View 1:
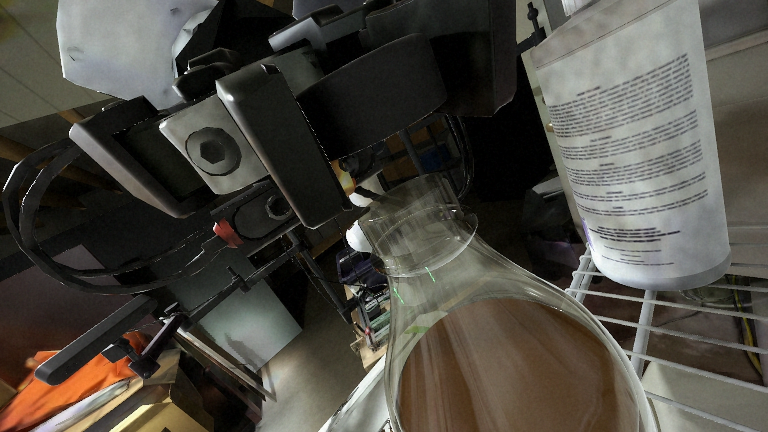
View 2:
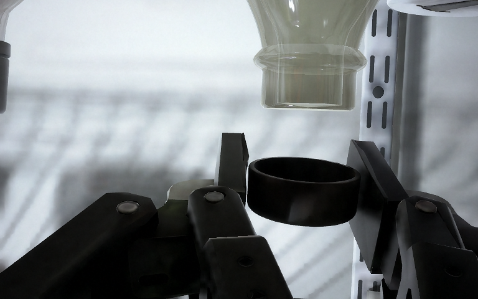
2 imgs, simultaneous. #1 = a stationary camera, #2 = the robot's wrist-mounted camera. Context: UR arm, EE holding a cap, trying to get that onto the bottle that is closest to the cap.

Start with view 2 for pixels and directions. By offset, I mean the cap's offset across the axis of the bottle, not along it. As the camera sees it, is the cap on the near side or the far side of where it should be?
the far side
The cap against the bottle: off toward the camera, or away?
away
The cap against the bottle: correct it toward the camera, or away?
toward the camera
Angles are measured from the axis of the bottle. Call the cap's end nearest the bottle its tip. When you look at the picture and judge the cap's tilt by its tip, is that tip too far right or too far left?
The tip is too far right.
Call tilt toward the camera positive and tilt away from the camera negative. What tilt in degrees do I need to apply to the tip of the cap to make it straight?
-8°
